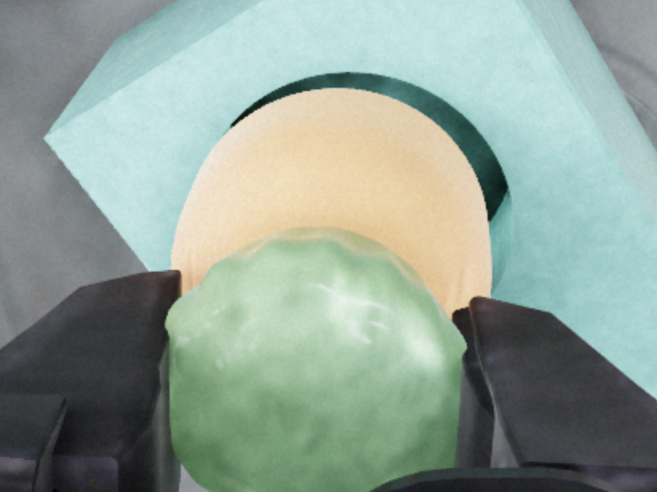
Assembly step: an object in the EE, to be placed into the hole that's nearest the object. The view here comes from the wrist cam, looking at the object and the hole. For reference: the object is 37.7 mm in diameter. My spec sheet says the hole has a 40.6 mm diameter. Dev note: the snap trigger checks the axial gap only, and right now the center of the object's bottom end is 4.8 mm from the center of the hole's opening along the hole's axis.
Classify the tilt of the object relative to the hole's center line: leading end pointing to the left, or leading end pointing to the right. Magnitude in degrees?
left, 2°
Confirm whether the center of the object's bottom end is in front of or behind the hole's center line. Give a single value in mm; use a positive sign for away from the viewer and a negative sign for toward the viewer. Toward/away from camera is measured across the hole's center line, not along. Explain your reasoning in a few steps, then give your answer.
Leading end at (338, 230), hole at (355, 222)
Gap along the axis ≈ 4.8 mm
Pushed straight in, it lands at (342, 213)
Its miss has a component of 6.5 px toward the viewer
Scale that way ≈ 6.92 px/mm
Offset = 6.5 / 6.92 = 0.9 mm
Final answer: -0.9
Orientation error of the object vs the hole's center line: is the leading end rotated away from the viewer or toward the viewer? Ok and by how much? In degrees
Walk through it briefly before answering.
If it were straight, the object would be seen about 29° from end-on
It's seen about 25° from end-on
Its rear end leans 29 - 25 = 4° toward the viewer, so its leading end points away from the viewer
Final answer: away, 4°
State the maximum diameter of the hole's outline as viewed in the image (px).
316 px
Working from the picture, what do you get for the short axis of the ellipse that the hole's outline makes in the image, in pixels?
277 px
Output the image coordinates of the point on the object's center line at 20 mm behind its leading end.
(325, 307)
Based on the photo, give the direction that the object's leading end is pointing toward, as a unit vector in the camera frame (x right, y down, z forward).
[0.09, -0.48, 0.87]
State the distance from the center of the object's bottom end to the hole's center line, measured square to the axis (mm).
2.1 mm
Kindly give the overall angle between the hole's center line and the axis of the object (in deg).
4°
